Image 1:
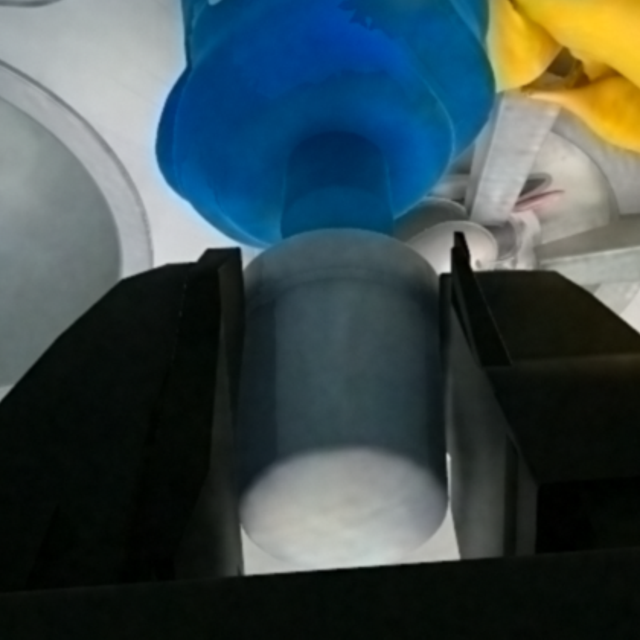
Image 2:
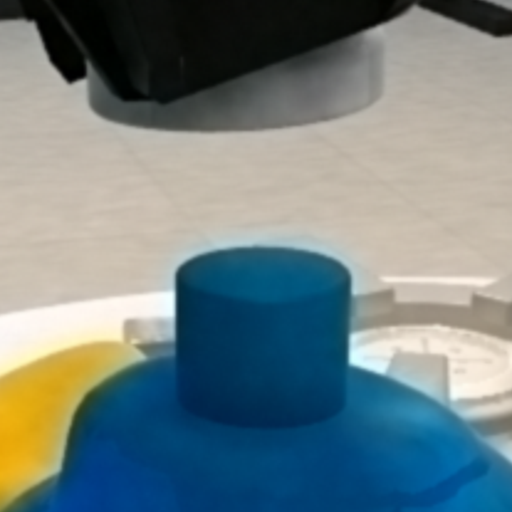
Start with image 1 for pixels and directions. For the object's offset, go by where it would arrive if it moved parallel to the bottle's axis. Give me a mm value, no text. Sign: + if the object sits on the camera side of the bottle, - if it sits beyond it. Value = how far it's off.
3
